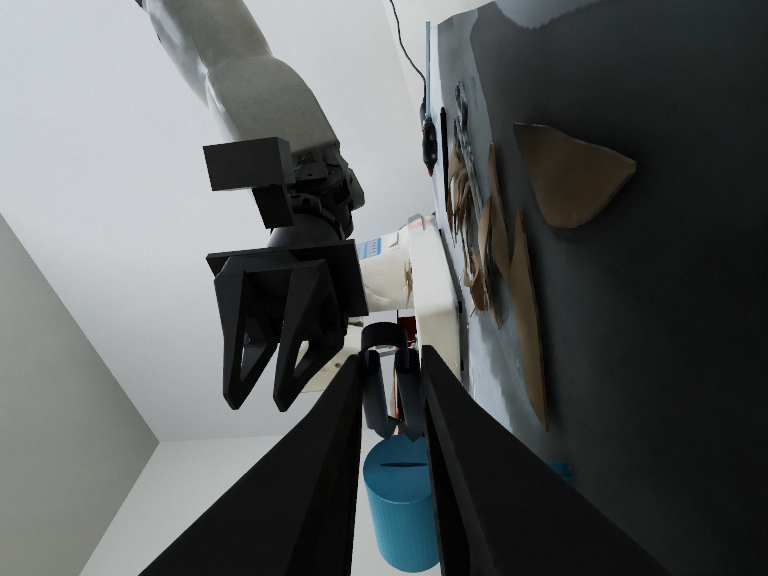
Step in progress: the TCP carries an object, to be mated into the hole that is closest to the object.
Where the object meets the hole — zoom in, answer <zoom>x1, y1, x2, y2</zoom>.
<zoom>250, 290, 490, 530</zoom>
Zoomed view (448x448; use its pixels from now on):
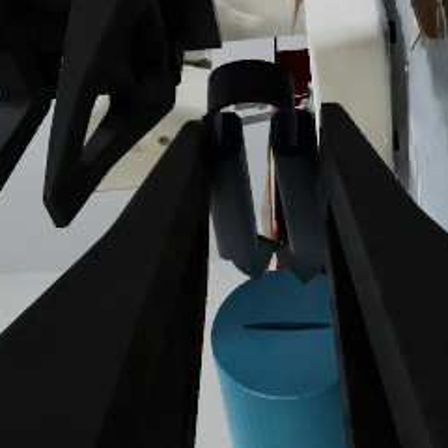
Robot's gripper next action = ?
Swing the object's tail end 30° away from the camera, pivoting on its leading end. Shift the object 0.7 mm toward the camera. Then slide it straight in.
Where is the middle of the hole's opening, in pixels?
(287, 326)
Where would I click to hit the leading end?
(281, 283)
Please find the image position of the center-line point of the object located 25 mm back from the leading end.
(276, 253)
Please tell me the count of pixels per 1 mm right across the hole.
3.9
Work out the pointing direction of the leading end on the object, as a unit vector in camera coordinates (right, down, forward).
[0.08, 0.60, 0.80]
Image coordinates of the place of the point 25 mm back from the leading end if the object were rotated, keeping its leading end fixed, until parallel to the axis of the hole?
(270, 204)
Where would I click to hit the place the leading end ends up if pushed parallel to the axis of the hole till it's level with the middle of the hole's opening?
(286, 324)
